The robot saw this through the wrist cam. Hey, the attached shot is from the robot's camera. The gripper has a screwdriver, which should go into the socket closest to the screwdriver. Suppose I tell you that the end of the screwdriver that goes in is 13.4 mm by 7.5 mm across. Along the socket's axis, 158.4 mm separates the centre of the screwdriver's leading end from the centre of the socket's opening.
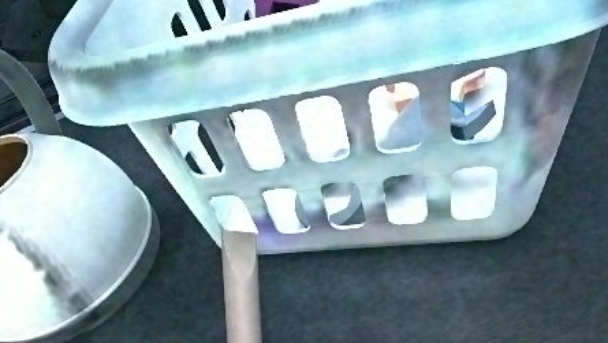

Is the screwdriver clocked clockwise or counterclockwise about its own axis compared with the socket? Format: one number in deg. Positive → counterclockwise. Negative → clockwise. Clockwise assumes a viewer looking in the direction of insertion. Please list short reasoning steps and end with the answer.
Across its leading end, its midline runs from [220, 231] to [255, 234]
Matched to the socket, that would run from [220, 233] to [256, 231]
So it's rolled about 12° clockwise
Final answer: -12
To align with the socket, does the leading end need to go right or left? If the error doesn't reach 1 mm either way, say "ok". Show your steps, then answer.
Leading end at [238, 232], socket at [285, 14]
Gap along the axis ≈ 158.4 mm
Pushed straight in, it lands at [286, 14]
Its miss has a component of 0.7 px right
Scale that way ≈ 1.92 px/mm
Offset = 0.7 / 1.92 = 0.4 mm
Final answer: ok
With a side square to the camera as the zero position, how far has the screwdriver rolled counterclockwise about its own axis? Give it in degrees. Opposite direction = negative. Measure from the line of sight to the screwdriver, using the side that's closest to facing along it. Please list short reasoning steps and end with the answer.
Across its leading end, its midline runs from [220, 231] to [255, 234]
Square to the camera, that would run from [220, 233] to [256, 231]
So it's rolled about 12° clockwise
Final answer: -12
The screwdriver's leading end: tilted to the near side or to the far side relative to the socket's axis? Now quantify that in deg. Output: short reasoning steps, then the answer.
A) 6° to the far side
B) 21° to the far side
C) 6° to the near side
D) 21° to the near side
If it were straight, the screwdriver would be seen about 45° from end-on
It's seen about 51° from end-on
Its back end leans 51 - 45 = 6° to the far side, so its leading end points to the near side
Final answer: C
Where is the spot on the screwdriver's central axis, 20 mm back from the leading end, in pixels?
[241, 277]
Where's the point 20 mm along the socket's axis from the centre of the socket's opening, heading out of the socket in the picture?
[280, 35]
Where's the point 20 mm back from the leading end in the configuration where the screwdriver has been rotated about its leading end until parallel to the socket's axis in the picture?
[229, 272]
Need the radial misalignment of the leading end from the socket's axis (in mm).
0.4 mm
